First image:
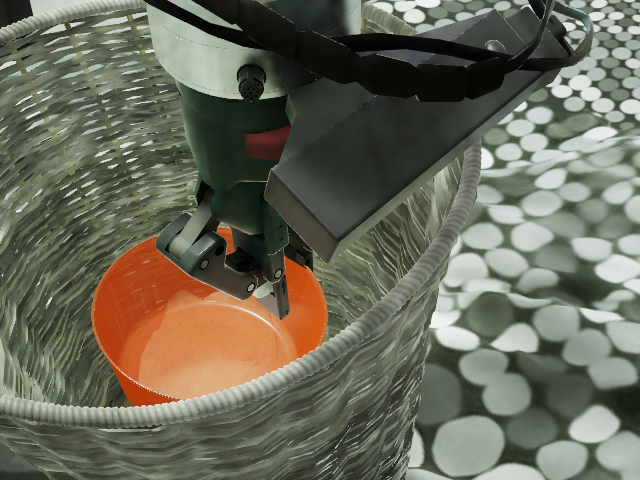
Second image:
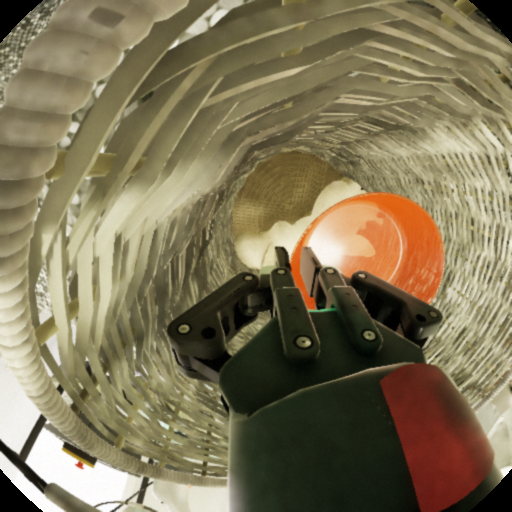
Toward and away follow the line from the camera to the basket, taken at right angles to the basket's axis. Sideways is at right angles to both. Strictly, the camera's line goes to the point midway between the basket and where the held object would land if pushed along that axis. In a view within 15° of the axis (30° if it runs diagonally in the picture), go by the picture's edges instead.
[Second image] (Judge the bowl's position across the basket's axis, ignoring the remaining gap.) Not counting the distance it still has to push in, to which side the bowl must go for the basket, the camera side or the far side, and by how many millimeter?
To the far side, 1.0 mm.
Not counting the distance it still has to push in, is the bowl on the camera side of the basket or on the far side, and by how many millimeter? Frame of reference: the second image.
On the camera side, 1.0 mm.
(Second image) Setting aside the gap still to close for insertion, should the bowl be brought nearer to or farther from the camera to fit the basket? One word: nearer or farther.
farther
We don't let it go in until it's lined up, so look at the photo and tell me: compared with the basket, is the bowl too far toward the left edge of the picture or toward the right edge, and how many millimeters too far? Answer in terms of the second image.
Toward the right edge, 21.7 mm
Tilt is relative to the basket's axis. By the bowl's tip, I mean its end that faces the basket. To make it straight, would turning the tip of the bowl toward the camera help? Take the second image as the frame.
Yes
